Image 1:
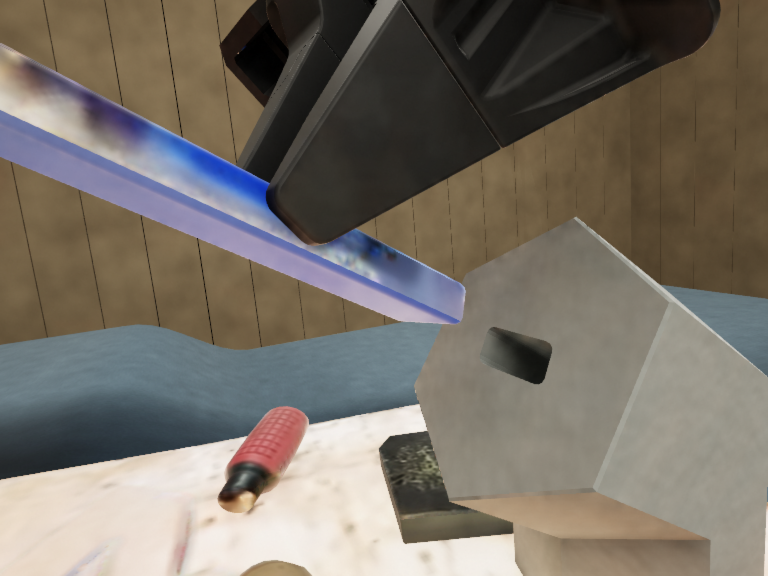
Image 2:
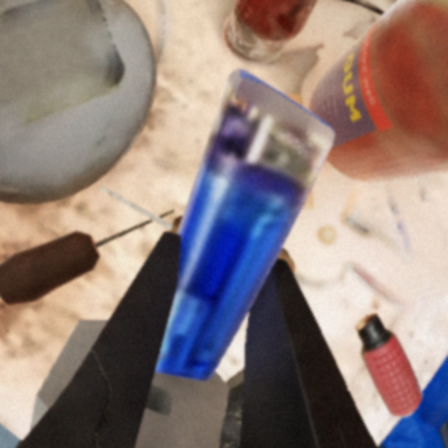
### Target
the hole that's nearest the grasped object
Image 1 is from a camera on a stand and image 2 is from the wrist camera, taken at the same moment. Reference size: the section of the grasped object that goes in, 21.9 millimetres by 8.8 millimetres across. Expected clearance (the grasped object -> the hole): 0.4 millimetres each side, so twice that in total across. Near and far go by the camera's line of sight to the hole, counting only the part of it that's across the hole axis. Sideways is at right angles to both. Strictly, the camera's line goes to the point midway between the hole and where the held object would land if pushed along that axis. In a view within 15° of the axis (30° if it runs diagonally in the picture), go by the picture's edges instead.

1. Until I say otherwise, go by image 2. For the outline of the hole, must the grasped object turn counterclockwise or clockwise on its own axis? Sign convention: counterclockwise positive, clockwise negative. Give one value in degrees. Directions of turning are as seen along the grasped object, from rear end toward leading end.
-11
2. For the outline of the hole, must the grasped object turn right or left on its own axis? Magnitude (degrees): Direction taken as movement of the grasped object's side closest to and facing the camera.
Left, 11 degrees
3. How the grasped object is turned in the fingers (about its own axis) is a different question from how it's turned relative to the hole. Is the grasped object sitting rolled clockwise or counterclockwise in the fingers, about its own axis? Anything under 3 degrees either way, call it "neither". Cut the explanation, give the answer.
neither
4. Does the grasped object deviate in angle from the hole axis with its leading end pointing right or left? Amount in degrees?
Right, 8 degrees
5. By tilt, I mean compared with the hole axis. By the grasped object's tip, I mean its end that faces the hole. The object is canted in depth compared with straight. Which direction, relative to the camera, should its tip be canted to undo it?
Away from the camera
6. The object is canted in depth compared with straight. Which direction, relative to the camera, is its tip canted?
Toward the camera
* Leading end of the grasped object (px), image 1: [433, 305]
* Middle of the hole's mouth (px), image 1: [513, 353]
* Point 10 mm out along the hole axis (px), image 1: [482, 336]
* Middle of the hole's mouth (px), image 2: [142, 393]
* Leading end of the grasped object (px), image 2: [173, 367]
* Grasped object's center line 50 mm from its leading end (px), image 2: [233, 227]
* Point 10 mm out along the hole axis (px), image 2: [151, 380]
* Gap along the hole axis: 23 mm
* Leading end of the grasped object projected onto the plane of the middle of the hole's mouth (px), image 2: [149, 399]
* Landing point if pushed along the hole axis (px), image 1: [505, 346]
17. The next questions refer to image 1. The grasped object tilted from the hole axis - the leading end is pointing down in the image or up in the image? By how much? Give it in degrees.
Up, 4 degrees
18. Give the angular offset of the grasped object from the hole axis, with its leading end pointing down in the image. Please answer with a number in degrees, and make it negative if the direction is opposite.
-4
